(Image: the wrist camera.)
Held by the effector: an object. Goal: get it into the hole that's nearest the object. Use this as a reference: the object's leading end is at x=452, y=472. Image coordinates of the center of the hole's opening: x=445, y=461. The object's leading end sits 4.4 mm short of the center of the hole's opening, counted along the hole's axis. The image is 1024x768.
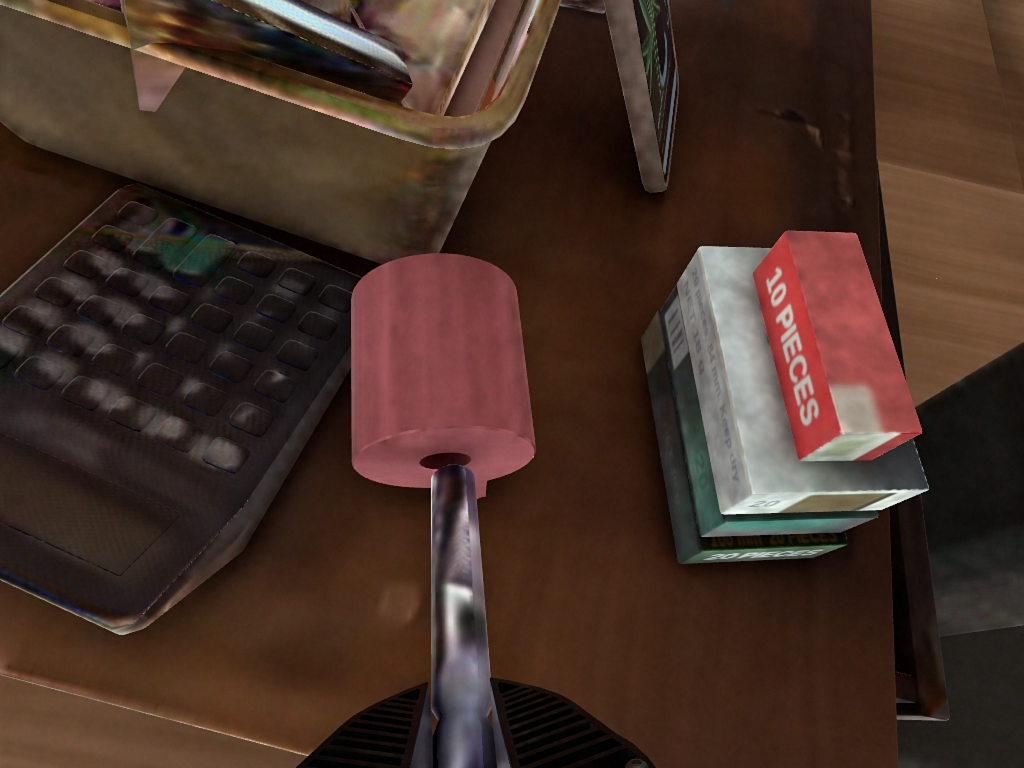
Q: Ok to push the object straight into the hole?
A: Not yet. Swing the object's back end 21° away from the camera, pivoting on its leading end. Shift the object 2.0 mm left and 1.8 mm away from the camera. Then guide it straight in.
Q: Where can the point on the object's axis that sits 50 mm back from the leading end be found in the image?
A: x=459, y=631
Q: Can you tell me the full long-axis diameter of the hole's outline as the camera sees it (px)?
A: 52 px
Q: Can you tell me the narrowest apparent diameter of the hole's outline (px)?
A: 16 px
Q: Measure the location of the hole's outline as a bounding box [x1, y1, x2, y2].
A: [419, 452, 471, 469]
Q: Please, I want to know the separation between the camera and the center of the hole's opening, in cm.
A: 21.0 cm
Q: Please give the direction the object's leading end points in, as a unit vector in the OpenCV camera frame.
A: [-0.09, -0.69, 0.71]
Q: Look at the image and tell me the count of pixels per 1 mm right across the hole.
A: 3.3
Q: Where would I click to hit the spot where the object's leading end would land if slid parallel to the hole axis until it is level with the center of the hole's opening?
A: x=451, y=458
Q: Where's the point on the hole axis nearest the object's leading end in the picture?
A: x=446, y=475
